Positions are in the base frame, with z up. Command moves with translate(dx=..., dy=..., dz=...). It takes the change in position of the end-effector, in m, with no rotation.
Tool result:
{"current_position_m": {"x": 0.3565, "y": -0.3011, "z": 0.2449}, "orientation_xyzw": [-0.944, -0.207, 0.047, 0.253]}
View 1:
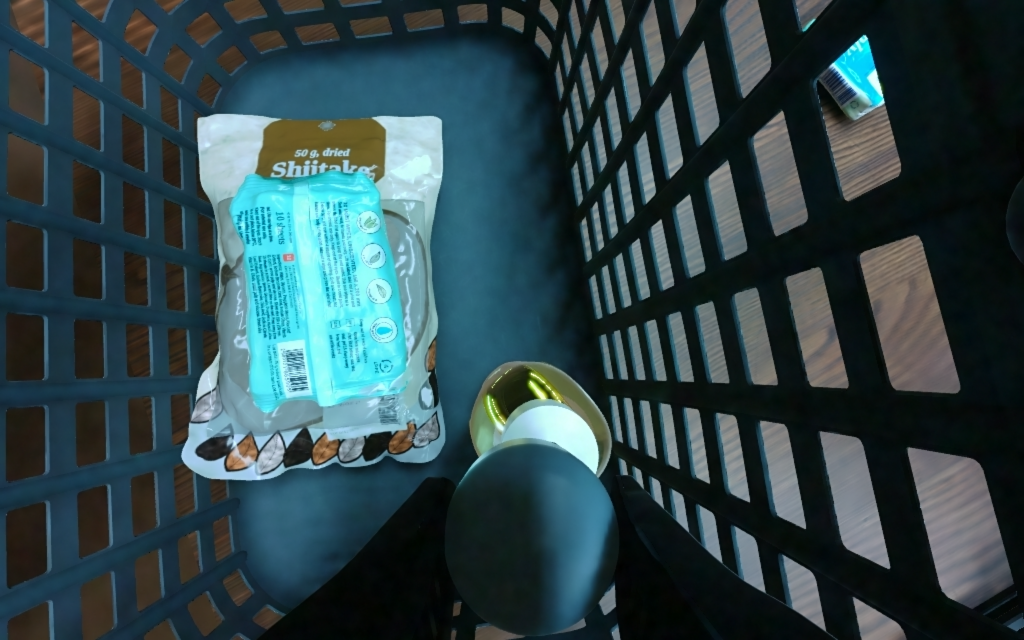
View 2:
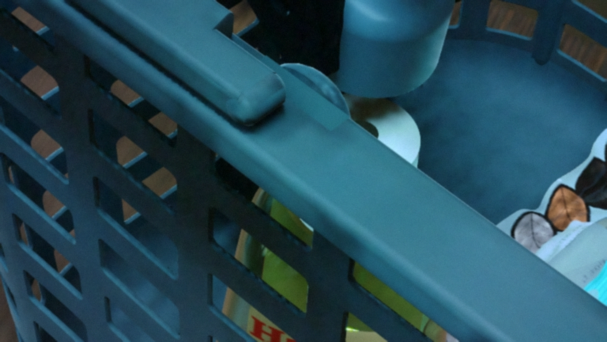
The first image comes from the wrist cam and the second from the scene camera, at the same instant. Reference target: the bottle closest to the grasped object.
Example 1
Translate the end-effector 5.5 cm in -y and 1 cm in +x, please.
translate(dx=0.0100, dy=-0.0550, dz=0.0000)

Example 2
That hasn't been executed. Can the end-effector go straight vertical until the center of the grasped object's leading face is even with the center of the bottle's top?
translate(dx=0.0000, dy=0.0000, dz=-0.0191)
